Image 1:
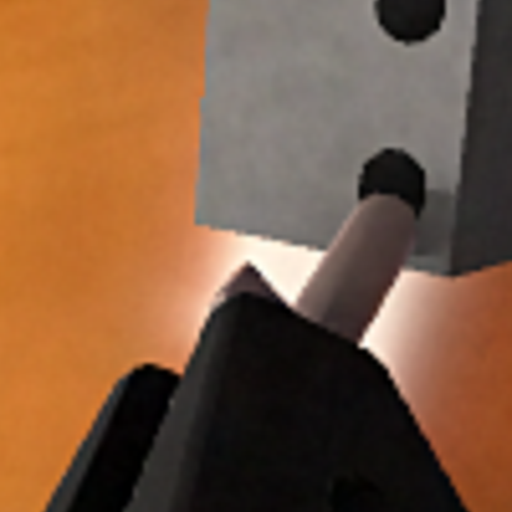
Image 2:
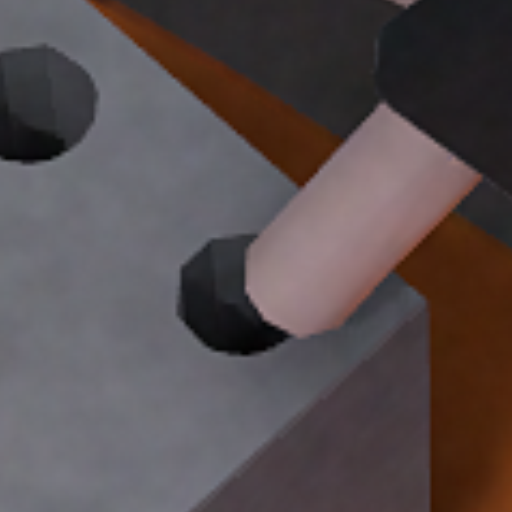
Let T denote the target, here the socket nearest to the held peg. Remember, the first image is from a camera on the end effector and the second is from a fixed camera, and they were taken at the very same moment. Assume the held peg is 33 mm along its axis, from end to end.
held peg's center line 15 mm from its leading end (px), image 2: (408, 164)

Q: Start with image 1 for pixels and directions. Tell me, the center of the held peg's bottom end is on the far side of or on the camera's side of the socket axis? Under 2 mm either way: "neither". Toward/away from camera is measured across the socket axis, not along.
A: neither
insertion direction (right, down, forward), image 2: [0.06, 0.37, 0.93]
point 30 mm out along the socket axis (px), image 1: (195, 220)
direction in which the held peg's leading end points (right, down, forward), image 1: [0.30, -0.52, 0.80]
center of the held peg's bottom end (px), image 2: (298, 281)

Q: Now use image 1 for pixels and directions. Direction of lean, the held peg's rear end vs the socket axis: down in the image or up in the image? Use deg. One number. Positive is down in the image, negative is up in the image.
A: 22
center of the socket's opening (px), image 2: (242, 293)
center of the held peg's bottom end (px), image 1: (386, 224)
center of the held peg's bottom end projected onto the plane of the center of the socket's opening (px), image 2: (299, 308)
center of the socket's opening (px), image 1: (392, 188)
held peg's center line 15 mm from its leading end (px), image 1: (337, 305)

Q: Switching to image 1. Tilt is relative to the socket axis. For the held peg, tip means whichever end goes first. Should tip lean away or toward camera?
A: toward
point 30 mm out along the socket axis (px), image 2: (220, 7)
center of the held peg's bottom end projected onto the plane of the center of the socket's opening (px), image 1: (403, 221)

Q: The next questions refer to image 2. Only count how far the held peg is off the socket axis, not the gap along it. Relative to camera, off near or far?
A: Near

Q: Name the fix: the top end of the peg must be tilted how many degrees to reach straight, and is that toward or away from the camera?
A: 4 degrees away from the camera

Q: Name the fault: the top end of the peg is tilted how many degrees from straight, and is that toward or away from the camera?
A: 4 degrees toward the camera
